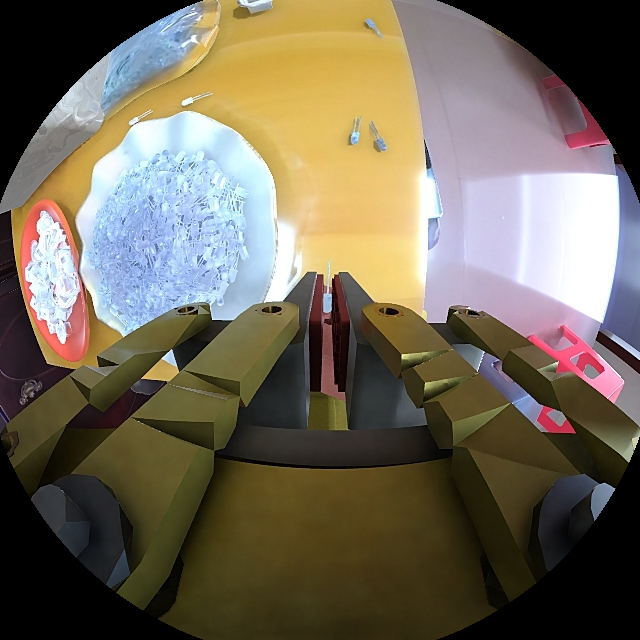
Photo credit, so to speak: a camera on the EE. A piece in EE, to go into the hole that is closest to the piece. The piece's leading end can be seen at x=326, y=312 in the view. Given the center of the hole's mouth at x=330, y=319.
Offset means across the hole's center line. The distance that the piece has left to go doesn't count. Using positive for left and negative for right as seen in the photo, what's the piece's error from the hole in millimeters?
+1.9 mm
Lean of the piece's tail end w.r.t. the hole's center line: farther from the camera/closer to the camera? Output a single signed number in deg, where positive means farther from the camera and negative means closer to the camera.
23.7
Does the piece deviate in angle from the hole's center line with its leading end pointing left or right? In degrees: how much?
Right, 2.0 degrees
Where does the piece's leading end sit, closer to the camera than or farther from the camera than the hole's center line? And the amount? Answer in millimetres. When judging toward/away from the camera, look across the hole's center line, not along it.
Closer, 6.4 mm
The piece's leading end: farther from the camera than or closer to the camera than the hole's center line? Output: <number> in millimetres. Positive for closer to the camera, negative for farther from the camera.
6.4
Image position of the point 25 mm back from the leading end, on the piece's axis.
x=329, y=259
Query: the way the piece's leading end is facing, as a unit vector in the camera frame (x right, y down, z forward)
[-0.03, 0.92, 0.39]
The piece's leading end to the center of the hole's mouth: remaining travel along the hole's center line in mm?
11.2 mm
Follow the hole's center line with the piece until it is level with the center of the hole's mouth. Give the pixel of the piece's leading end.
x=325, y=328
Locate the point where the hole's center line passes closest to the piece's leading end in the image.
x=331, y=303
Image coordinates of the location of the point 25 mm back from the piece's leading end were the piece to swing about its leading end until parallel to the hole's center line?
x=330, y=268
